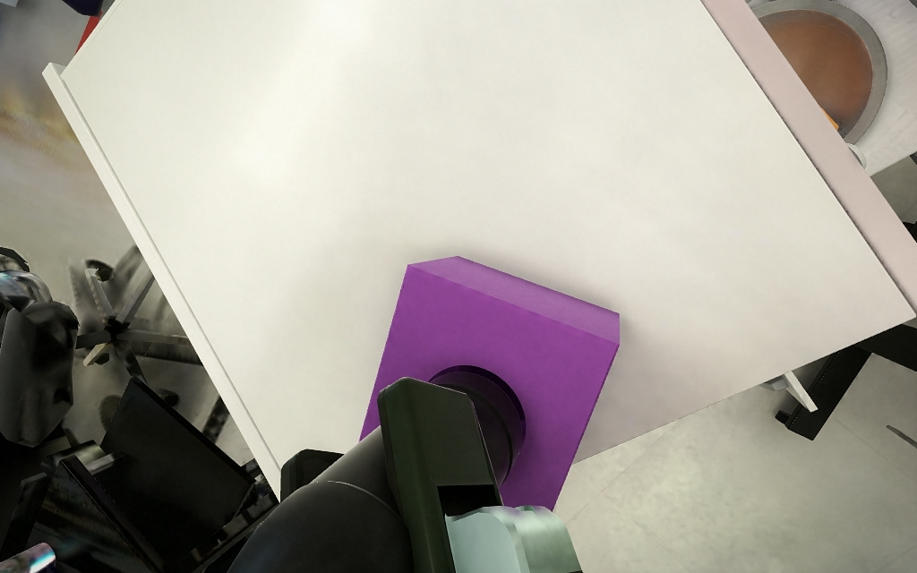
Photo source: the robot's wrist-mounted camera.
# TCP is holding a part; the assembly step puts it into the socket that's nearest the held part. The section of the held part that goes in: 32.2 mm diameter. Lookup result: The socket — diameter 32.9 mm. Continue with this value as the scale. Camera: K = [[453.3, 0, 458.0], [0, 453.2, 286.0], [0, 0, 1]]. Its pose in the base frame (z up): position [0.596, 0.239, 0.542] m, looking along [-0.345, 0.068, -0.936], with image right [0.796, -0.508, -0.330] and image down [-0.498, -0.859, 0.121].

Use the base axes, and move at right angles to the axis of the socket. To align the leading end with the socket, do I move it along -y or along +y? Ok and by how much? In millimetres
0 mm
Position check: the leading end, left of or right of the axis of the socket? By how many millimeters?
0 mm
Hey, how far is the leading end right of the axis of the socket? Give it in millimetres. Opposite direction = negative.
0
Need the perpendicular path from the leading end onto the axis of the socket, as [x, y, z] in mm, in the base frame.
[0.0, 0.3, 0.0]
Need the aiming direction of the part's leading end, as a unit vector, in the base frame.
[0.06, 0.01, -1.00]
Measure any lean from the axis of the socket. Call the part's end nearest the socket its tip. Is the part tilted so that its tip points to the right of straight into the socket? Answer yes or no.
yes
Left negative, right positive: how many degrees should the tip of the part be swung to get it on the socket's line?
-2°
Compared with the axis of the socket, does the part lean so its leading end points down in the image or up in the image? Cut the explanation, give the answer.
up
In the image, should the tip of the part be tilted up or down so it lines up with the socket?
down
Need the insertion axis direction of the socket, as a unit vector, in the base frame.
[0.00, 0.00, -1.00]
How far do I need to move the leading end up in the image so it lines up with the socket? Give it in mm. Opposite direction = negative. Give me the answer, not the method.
0
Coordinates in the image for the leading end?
(468, 423)
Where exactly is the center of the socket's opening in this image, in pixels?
(469, 421)
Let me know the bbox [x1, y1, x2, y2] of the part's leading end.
[419, 370, 523, 475]
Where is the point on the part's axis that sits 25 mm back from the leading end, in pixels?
(431, 469)
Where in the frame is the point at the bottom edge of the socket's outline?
(469, 475)
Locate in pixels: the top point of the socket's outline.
(469, 365)
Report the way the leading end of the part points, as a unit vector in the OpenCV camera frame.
[0.37, -0.15, 0.92]
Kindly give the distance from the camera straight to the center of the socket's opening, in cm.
13.5 cm
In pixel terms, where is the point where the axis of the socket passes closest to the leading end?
(468, 422)
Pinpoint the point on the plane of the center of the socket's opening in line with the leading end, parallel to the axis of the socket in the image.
(470, 422)
